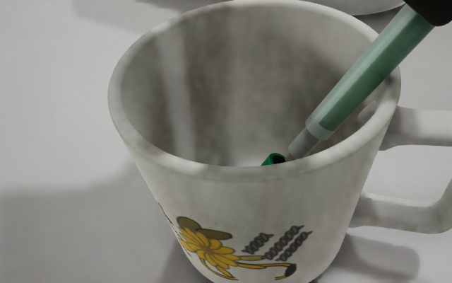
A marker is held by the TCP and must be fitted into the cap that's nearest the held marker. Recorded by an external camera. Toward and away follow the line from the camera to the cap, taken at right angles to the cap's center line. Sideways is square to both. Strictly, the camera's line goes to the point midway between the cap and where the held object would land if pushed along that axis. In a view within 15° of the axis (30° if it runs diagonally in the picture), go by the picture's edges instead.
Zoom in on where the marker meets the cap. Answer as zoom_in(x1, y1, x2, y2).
zoom_in(240, 100, 340, 200)
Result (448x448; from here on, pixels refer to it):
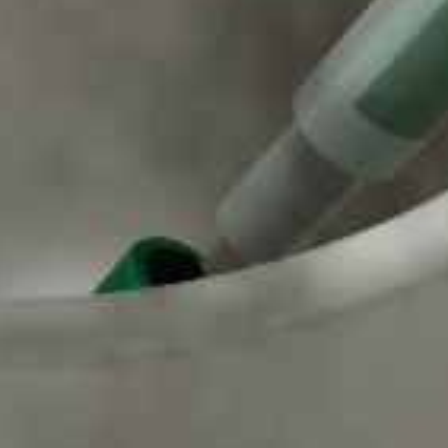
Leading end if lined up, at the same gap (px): [194, 265]
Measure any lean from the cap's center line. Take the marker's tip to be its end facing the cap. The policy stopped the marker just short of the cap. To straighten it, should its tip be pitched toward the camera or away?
Its tip should be pitched toward the camera.
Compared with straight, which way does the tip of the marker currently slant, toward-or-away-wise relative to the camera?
Away from the camera
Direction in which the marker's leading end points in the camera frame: [-0.45, 0.62, 0.64]
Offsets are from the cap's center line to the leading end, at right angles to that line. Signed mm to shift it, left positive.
1.8 mm
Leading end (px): [198, 292]
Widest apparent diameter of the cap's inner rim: 85 px
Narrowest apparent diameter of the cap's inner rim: 50 px
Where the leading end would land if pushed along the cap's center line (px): [184, 307]
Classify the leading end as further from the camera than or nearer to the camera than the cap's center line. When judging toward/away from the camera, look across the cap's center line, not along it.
Nearer
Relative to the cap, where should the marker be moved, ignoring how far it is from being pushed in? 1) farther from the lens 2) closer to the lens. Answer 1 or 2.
1
